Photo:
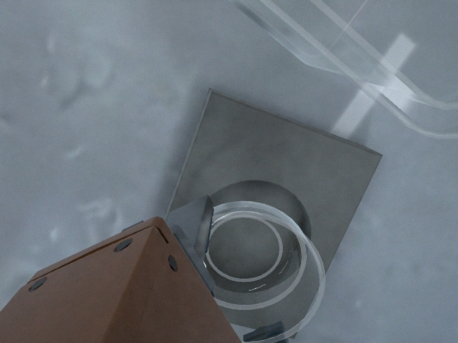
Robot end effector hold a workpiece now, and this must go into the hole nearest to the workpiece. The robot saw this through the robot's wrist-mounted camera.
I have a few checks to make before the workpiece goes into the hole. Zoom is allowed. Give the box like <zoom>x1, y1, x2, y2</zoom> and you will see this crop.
<zoom>120, 123, 340, 343</zoom>
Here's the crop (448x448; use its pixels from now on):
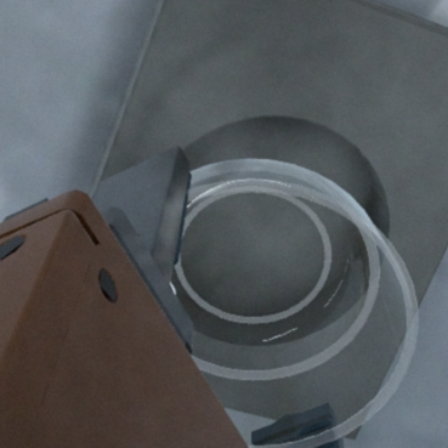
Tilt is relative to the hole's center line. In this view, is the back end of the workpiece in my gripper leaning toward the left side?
Yes
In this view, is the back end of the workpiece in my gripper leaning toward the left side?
Yes
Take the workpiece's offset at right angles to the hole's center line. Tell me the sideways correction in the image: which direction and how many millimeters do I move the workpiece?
Right, 5.8 mm
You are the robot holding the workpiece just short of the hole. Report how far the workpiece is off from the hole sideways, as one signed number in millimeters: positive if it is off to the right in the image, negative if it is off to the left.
-5.8 mm
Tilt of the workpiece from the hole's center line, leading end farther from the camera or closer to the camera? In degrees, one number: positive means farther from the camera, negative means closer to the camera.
-1
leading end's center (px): (252, 253)
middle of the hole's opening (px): (266, 235)
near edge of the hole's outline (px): (228, 122)
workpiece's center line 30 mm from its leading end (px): (252, 316)
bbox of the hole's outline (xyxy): [140, 116, 389, 345]
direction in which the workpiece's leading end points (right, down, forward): [0.04, -0.35, 0.94]
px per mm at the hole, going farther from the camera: 2.9
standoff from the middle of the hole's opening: 9.5 mm
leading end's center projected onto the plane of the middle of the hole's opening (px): (247, 239)
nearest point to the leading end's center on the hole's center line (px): (272, 250)
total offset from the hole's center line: 5.9 mm
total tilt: 9°
